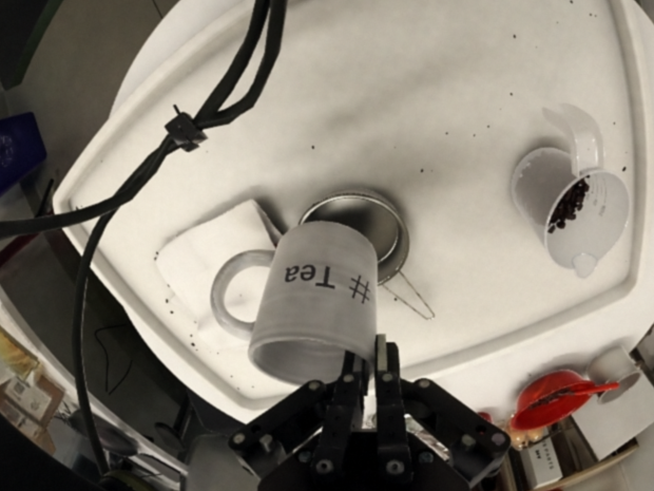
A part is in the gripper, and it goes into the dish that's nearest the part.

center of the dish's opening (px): (351, 247)
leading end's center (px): (326, 258)
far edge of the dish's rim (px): (345, 287)
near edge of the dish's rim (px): (360, 198)
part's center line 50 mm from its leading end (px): (318, 310)
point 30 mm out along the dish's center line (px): (350, 268)
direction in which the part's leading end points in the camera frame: [0.01, -0.69, 0.72]
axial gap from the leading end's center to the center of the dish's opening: 16.2 mm
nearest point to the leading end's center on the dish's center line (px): (350, 258)
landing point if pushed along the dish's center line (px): (328, 248)
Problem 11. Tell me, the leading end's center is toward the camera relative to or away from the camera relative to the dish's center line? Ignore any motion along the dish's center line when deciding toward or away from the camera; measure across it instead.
away
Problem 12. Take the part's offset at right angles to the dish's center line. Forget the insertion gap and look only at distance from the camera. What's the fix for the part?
Move it toward the camera.
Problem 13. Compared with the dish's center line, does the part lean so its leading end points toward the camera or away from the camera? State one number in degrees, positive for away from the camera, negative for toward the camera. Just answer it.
-11.7
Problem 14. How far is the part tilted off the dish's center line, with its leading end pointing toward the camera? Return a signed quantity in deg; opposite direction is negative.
+11.7
